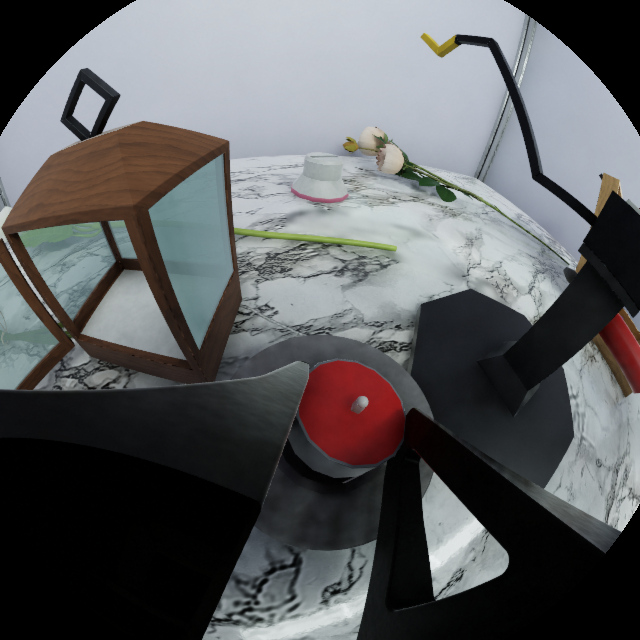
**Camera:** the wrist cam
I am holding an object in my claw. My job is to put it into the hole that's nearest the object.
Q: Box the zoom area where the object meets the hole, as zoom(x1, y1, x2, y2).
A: zoom(220, 350, 410, 540)
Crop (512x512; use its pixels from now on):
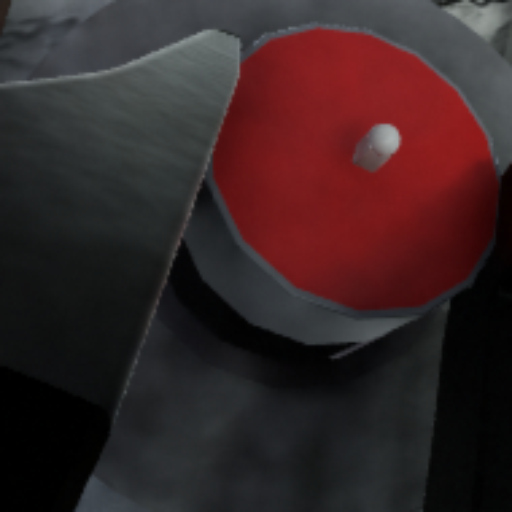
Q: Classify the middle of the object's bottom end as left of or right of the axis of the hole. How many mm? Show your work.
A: Bottom at [319, 202], hole at [300, 221]
Gap along the axis ≈ 6.4 mm
Pushed straight in, it lands at [310, 214]
Its miss has a component of 10.8 px right
Scale that way ≈ 7.17 px/mm
Offset = 10.8 / 7.17 = 1.5 mm
=> right, 1.5 mm
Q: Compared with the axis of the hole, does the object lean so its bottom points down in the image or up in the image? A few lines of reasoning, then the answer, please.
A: Bottom at [319, 202]
20 mm back along its center line: [389, 133]
If it were straight, that would be at [356, 152]
The difference has a component of 20.6 px up in the image
At about 8.73 px/mm, that's 20.6 / 8.73 = 2.4 mm
Its back end leans asin(2.4 / 20) = 7° that way, so its bottom points down in the image
=> down
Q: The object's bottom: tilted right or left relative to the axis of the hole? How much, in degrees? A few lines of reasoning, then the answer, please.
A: Bottom at [319, 202]
20 mm back along its center line: [389, 133]
If it were straight, that would be at [356, 152]
The difference has a component of 36.1 px right
At about 9.1 px/mm, that's 36.1 / 9.1 = 4.0 mm
Its back end leans asin(4.0 / 20) = 12° that way, so its bottom points left
=> left, 12°
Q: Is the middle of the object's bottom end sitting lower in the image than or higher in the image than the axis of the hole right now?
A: higher
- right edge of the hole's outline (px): [437, 219]
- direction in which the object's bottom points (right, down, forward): [-0.32, 0.69, 0.65]
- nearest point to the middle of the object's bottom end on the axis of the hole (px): [308, 209]
